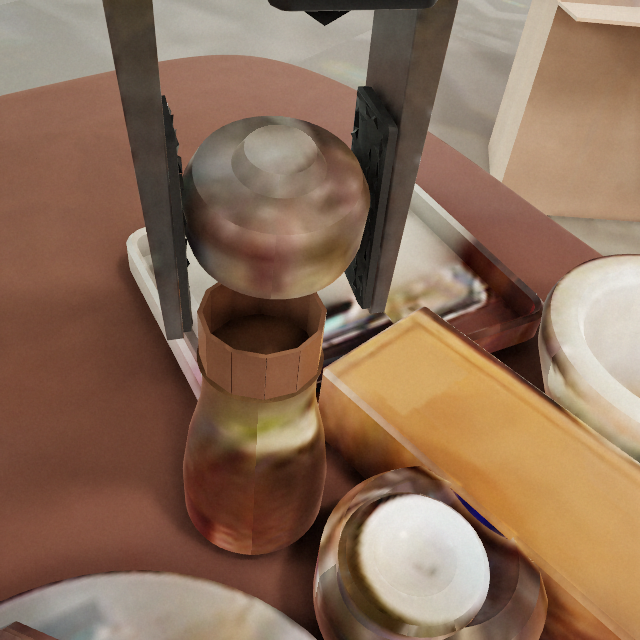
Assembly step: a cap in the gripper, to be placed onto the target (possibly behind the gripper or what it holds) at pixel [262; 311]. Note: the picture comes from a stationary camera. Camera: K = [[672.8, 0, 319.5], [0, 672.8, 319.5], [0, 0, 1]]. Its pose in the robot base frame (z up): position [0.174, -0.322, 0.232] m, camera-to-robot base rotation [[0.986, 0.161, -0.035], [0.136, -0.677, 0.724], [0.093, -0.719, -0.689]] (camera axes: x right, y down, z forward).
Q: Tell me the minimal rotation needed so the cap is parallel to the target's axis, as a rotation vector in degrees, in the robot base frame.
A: [-11, -3, 0]

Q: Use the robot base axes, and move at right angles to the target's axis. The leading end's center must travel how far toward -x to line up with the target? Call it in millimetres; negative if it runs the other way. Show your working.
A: Move to the right ≈ -1.7 mm, along [0.99, 0.16, 0.00]
Move further from the camera ≈ 7.7 mm, along [-0.16, 0.99, 0.00]
x: -1.7 × 0.99 + 7.7 × -0.16 = -2.9 mm
=> 2.9

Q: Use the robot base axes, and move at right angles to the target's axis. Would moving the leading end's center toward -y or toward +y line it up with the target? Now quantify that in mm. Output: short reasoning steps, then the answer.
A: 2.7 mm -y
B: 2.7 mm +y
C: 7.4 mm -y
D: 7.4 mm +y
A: Move to the right ≈ -1.7 mm, along [0.99, 0.16, 0.00]
Move further from the camera ≈ 7.7 mm, along [-0.16, 0.99, 0.00]
y: -1.7 × 0.16 + 7.7 × 0.99 = 7.4 mm
=> D

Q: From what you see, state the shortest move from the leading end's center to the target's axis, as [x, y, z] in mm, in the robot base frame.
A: [-2.9, 7.3, 0.0]

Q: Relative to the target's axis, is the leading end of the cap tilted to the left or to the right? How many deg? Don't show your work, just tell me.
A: 1° left

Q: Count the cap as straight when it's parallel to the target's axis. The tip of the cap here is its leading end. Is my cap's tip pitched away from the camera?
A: Yes.

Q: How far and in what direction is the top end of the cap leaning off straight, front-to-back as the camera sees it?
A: 11° toward the camera

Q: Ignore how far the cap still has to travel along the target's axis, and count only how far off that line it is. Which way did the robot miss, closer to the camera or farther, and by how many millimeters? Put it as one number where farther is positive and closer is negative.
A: -7.7 mm

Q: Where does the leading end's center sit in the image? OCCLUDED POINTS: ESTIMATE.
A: [273, 232]

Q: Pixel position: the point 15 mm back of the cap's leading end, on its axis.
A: [277, 187]

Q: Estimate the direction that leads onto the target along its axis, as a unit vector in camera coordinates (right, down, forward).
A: [-0.09, 0.72, 0.69]

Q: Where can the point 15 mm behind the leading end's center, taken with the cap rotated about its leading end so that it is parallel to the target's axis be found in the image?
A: [276, 179]

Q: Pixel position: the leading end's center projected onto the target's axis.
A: [267, 213]

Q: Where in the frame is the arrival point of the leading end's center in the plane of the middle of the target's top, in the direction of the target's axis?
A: [267, 330]
